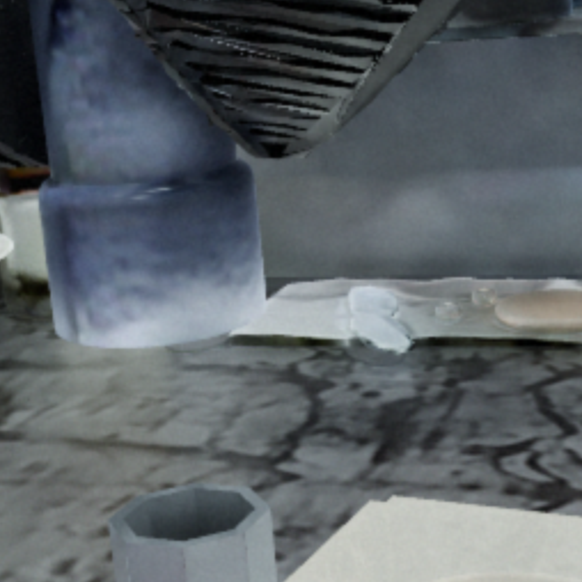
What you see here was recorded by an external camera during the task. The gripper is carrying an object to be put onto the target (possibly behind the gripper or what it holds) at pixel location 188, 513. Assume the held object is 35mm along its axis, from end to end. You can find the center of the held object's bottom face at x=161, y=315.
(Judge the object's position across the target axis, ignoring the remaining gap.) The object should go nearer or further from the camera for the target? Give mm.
Nearer, 3 mm.

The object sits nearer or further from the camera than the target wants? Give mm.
Further, 3 mm.
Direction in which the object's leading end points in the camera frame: [0.08, 0.96, 0.26]
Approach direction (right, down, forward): [0.08, 0.97, 0.25]
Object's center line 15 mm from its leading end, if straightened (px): x=145, y=166
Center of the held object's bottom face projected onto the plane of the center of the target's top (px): x=181, y=502
